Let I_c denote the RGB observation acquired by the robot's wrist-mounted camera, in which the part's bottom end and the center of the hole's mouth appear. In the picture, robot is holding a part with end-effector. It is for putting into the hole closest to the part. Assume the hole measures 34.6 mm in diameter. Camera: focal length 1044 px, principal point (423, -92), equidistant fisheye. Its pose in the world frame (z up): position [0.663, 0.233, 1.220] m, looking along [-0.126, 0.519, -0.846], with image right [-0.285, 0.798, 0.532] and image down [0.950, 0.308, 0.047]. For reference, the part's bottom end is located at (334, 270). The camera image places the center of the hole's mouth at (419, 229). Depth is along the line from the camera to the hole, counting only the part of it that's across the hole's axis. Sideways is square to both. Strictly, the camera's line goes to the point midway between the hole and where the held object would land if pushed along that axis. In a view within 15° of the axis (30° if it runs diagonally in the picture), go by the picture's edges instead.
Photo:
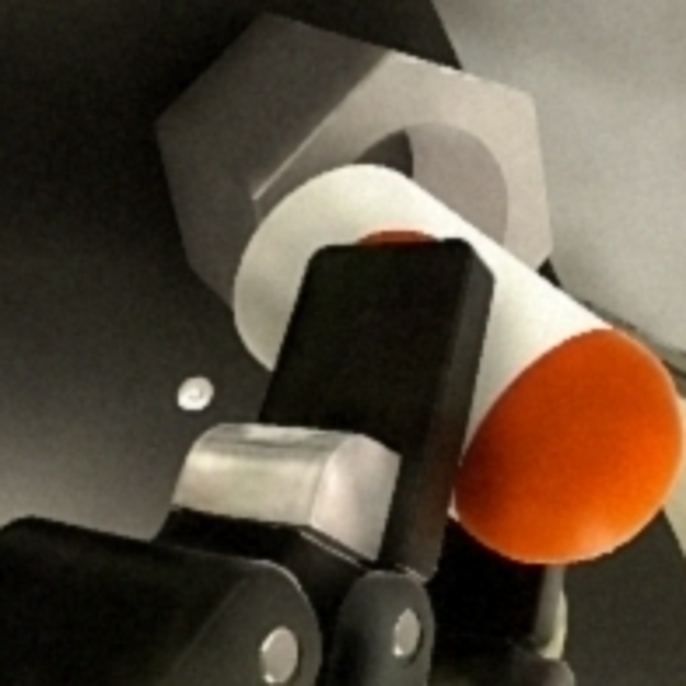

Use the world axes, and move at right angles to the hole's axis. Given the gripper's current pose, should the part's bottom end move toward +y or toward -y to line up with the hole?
+y

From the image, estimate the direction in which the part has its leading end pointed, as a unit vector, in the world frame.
[-0.11, -0.15, -0.98]

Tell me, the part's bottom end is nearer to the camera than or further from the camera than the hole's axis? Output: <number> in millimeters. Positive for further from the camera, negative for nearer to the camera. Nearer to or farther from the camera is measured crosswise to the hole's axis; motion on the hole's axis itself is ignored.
-15

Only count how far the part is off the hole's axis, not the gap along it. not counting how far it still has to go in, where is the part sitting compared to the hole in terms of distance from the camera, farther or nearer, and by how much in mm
nearer, 15 mm

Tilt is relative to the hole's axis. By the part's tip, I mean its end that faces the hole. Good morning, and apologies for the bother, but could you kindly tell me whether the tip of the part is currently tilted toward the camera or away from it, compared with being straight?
Toward

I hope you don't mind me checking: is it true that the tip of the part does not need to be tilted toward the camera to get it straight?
Yes

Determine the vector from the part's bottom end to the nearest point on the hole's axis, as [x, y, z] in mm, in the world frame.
[-6.5, 17.8, 0.0]

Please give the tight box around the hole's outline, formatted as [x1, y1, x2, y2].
[320, 123, 508, 330]

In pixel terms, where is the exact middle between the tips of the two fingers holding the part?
(461, 324)

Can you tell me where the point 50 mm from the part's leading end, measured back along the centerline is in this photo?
(587, 462)

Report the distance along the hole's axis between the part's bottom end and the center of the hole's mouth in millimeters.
8 mm

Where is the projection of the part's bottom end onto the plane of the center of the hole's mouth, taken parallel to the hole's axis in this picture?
(310, 252)
